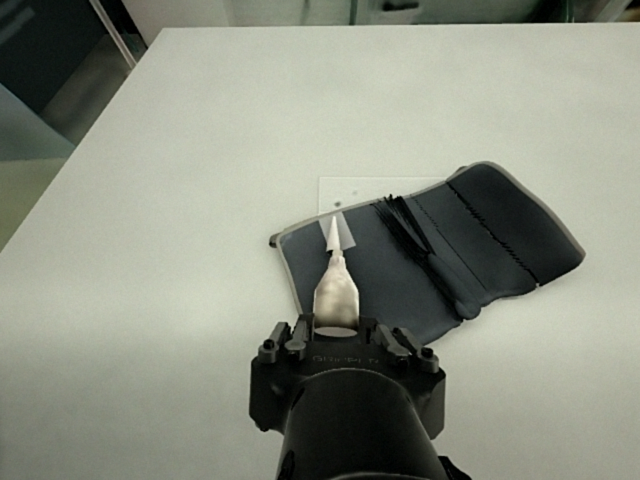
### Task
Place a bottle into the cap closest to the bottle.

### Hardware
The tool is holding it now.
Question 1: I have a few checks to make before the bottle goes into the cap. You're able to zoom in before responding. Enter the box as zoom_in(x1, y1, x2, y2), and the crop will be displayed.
zoom_in(290, 210, 390, 310)
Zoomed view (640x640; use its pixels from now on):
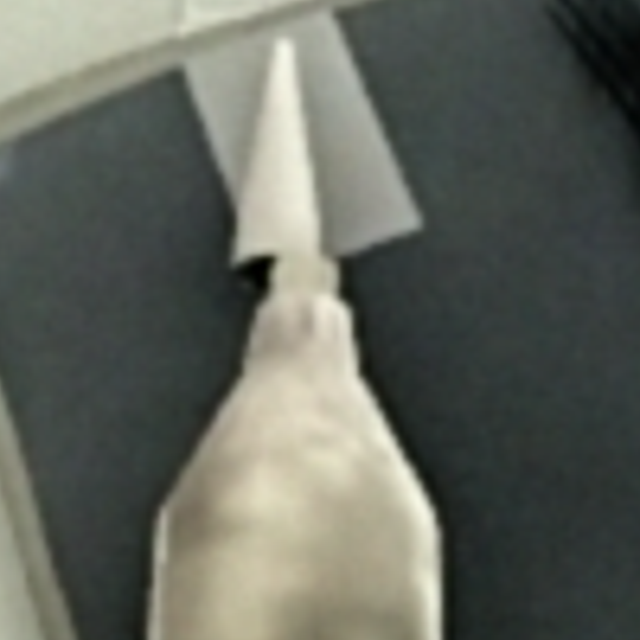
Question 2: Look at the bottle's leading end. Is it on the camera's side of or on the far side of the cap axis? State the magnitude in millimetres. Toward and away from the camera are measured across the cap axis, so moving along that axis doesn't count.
Hard to tell from this view: somewhere between 13 mm to the camera's side and 2 mm to the camera's side. A closer look or another angle would help.
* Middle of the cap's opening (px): [276, 274]
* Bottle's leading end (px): [304, 269]
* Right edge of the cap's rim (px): [313, 275]
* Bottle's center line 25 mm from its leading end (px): [300, 399]
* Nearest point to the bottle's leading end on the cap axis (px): [276, 282]
